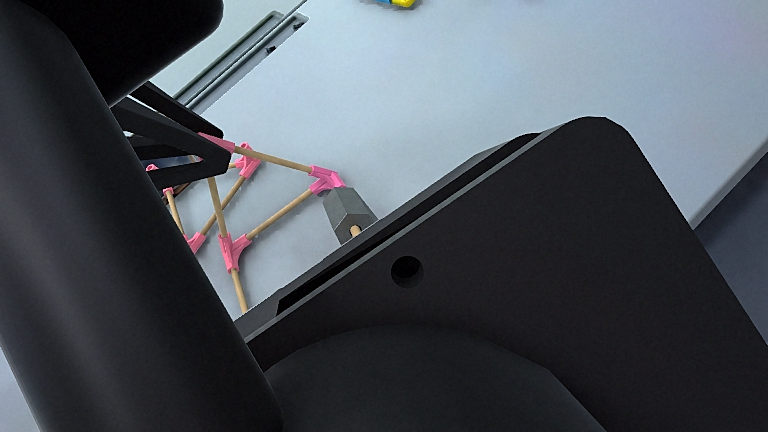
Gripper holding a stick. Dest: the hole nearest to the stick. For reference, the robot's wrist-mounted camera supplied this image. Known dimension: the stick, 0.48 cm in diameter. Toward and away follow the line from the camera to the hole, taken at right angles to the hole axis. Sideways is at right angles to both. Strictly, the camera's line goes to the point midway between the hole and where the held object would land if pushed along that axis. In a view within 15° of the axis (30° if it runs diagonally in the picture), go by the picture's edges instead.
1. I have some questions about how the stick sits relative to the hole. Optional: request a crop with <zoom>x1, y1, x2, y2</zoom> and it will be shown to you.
<zoom>300, 190, 400, 290</zoom>
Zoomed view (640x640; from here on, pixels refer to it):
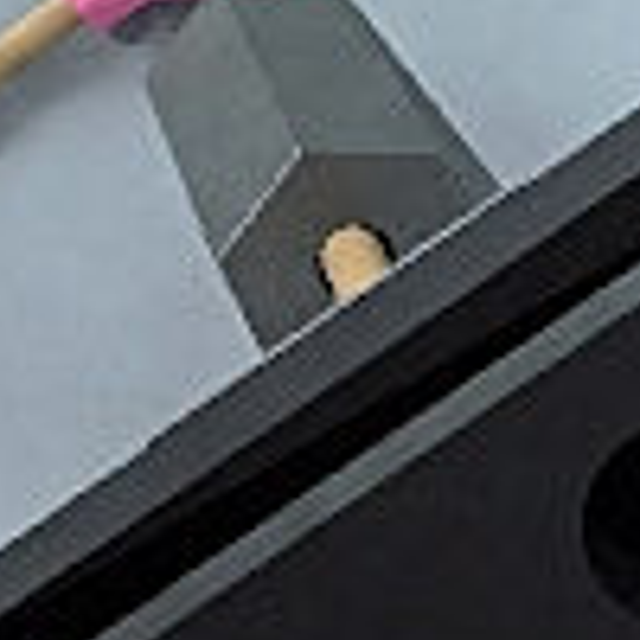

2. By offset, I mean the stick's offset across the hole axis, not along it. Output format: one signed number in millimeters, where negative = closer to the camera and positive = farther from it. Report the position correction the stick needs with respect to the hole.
2.9

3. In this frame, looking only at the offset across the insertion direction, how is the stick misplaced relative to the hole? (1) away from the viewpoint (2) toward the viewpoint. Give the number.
2

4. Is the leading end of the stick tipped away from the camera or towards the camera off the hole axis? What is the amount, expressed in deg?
Unclear from this view: somewhere between 35.0 degrees towards and 14.0 degrees away. I'd look again from closer, or from another side.
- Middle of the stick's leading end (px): (349, 250)
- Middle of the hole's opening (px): (355, 263)
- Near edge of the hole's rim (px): (339, 230)
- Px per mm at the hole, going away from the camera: 10.5
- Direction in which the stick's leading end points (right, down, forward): [-0.31, -0.49, 0.82]
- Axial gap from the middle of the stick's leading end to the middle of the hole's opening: 2.5 mm
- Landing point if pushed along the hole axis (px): (342, 236)
